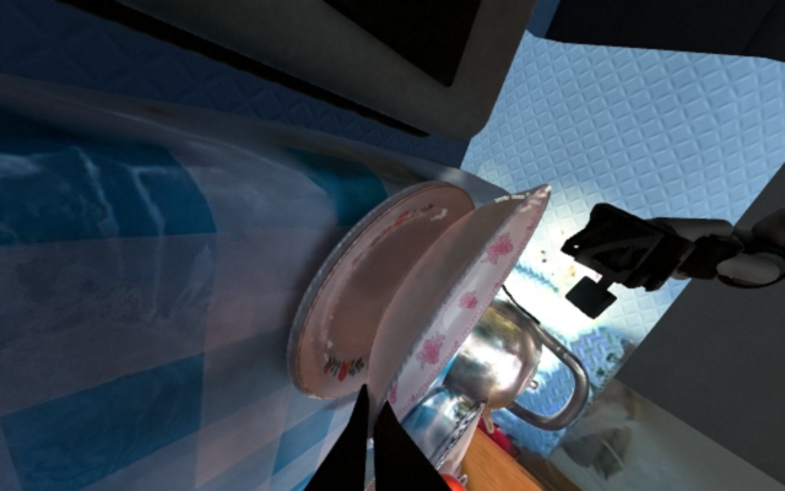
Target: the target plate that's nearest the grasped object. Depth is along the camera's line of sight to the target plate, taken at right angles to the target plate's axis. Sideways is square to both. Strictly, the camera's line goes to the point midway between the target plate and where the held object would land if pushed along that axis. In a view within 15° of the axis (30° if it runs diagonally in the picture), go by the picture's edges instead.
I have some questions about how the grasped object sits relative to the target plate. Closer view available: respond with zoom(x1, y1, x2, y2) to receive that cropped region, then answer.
zoom(160, 0, 640, 480)
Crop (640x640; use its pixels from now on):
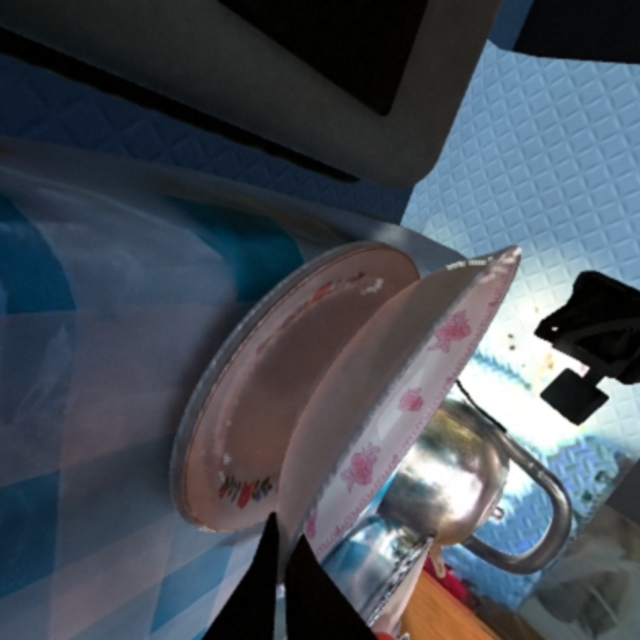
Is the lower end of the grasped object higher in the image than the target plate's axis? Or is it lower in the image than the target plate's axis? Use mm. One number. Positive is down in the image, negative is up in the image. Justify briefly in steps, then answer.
Leading end at (356, 380), target plate at (325, 401)
Gap along the axis ≈ 10.3 mm
Pushed straight in, it lands at (341, 369)
Its miss has a component of 35.3 px up in the image
Scale that way ≈ 1.85 px/mm
Offset = 35.3 / 1.85 = 19.1 mm
Final answer: -19.1
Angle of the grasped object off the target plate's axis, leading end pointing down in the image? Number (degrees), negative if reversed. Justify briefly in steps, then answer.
Leading end at (356, 380)
30 mm back along its center line: (405, 415)
If it were straight, that would be at (404, 413)
The difference has a component of 0.7 px down in the image
At about 2.08 px/mm, that's 0.7 / 2.08 = 0.3 mm
Its back end leans asin(0.3 / 30) = 1° that way, so its leading end points up in the image
Final answer: -1
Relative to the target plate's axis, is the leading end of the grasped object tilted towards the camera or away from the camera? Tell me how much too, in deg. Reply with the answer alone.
7 degrees towards
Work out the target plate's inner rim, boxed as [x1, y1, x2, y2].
[193, 262, 411, 526]
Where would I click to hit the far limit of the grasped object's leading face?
(371, 395)
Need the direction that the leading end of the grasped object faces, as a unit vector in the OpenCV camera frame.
[-0.74, -0.51, 0.44]
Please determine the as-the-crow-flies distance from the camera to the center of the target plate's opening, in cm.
20.5 cm
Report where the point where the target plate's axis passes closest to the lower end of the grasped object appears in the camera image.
(339, 412)
